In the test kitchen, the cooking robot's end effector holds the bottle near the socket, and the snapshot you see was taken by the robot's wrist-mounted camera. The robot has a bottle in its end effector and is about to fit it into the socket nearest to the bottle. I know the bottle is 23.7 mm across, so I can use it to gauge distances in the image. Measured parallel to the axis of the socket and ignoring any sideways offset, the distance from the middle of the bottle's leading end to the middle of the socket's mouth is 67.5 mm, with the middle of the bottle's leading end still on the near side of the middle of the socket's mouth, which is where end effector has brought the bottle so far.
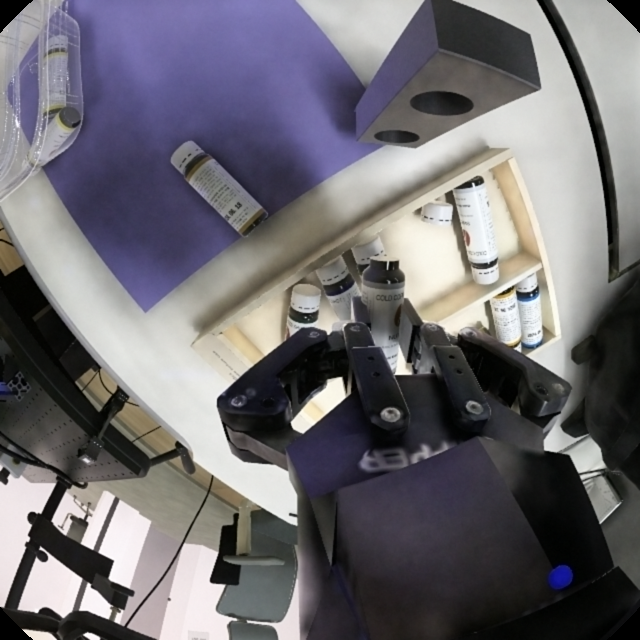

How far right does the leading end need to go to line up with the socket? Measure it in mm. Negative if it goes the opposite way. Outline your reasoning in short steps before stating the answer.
Leading end at (384, 258), socket at (396, 137)
Gap along the axis ≈ 67.5 mm
Pushed straight in, it lands at (386, 135)
Its miss has a component of 10.1 px left
Scale that way ≈ 1.88 px/mm
Offset = 10.1 / 1.88 = 5.4 mm
Answer: 5.4
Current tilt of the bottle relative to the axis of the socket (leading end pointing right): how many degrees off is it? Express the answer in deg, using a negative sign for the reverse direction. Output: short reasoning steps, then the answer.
Leading end at (384, 258)
30 mm back along its center line: (381, 310)
If it were straight, that would be at (381, 312)
The difference has a component of 0.3 px right
At about 1.77 px/mm, that's 0.3 / 1.77 = 0.2 mm
Its rear end leans asin(0.2 / 30) = 0° that way
Answer: 0
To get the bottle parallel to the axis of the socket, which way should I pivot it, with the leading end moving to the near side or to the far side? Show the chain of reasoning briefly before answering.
If it were straight, the bottle would be seen about 96° from end-on
It's seen about 100° from end-on
Its rear end leans 100 - 96 = 4° to the far side, so its leading end points to the near side
Answer: Far side
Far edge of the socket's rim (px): (396, 143)
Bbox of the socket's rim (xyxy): [374, 130, 419, 143]
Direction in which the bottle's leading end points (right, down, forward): [-0.01, -0.92, -0.38]
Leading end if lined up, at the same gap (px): (394, 258)
